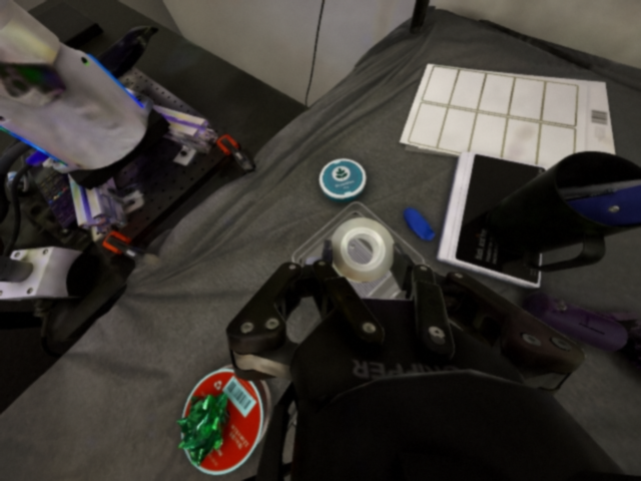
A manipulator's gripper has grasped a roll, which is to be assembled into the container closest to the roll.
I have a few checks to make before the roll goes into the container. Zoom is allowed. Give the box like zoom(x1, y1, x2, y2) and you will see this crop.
zoom(250, 140, 510, 400)
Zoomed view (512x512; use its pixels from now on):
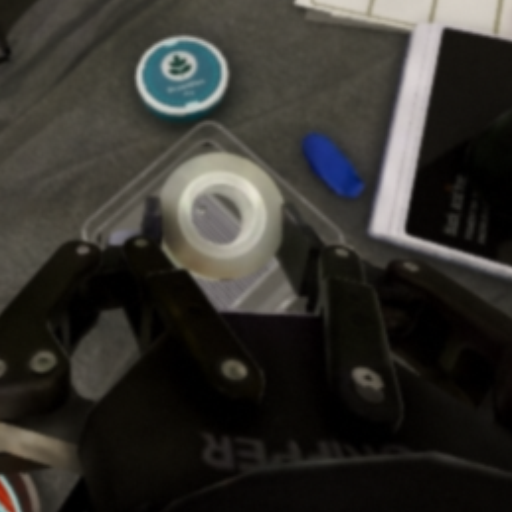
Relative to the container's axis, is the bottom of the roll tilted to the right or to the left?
Left
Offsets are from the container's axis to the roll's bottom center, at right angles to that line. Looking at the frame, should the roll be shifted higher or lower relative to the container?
Lower
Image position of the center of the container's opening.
[208, 235]
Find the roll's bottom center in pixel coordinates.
[213, 220]
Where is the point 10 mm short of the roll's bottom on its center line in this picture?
[217, 217]
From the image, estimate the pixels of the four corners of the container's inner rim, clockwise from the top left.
[79, 230], [209, 118], [348, 240], [207, 380]
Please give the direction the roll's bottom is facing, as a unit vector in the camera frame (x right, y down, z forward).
[0.01, 0.22, 0.98]
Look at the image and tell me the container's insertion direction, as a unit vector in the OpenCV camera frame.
[0.10, 0.32, 0.94]
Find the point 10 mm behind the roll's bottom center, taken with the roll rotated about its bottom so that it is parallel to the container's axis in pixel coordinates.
[215, 214]
